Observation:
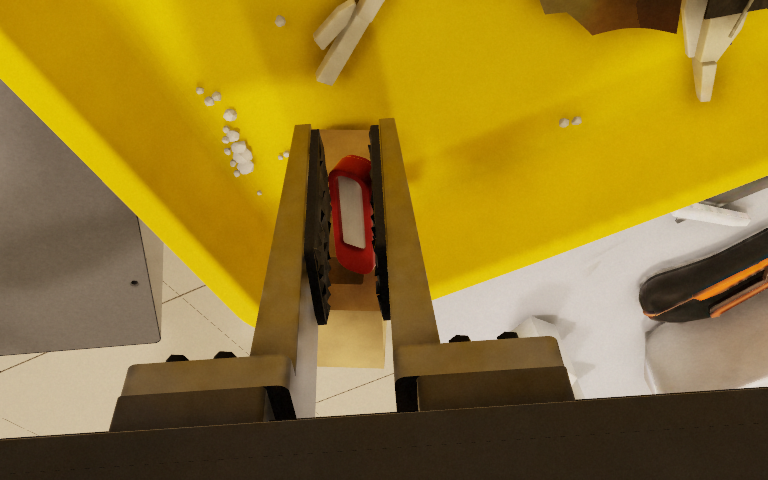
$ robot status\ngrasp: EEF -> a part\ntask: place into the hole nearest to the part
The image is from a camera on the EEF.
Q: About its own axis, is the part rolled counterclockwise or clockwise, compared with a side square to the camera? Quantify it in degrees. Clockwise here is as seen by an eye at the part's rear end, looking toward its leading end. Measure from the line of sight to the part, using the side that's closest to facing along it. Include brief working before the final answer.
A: Across its leading end, its midline runs from (346, 260) to (374, 269)
Square to the camera, that would run from (344, 265) to (375, 263)
So it's rolled about 29° clockwise
Final answer: clockwise, 29°

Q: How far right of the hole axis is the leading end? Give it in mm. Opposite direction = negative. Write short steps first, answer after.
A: Leading end at (360, 264), hole at (339, 270)
Gap along the axis ≈ 2.4 mm
Pushed straight in, it lands at (360, 269)
Its miss has a component of 21.5 px right
Scale that way ≈ 3.34 px/mm
Offset = 21.5 / 3.34 = 6.4 mm
Final answer: 6.4

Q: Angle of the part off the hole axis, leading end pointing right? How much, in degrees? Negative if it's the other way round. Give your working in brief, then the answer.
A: Leading end at (360, 264)
30 mm back along its center line: (354, 188)
If it were straight, that would be at (355, 192)
The difference has a component of 0.1 px right
At about 3.77 px/mm, that's 0.1 / 3.77 = 0.0 mm
Its rear end leans asin(0.0 / 30) = 0° that way
Final answer: 0

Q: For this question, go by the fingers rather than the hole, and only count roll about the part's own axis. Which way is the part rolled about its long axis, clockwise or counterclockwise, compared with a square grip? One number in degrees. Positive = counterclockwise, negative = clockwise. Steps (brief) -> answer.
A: Across its leading end, its midline runs from (346, 260) to (374, 269)
Square in the fingers, that would run from (344, 265) to (375, 263)
So it's rolled about 27° clockwise
Final answer: -27

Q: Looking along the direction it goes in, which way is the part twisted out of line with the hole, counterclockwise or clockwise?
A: It's twisted 22° clockwise out of line.

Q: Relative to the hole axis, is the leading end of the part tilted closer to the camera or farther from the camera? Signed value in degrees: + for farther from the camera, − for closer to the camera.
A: -3

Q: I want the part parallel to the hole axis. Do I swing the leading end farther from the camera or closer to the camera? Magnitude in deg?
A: farther, 3°

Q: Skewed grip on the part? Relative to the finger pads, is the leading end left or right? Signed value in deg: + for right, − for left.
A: -2

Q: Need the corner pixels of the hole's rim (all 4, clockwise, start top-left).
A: (316, 256), (365, 257), (362, 284), (312, 283)

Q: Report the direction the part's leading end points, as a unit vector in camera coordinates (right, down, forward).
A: [0.03, 0.70, 0.71]
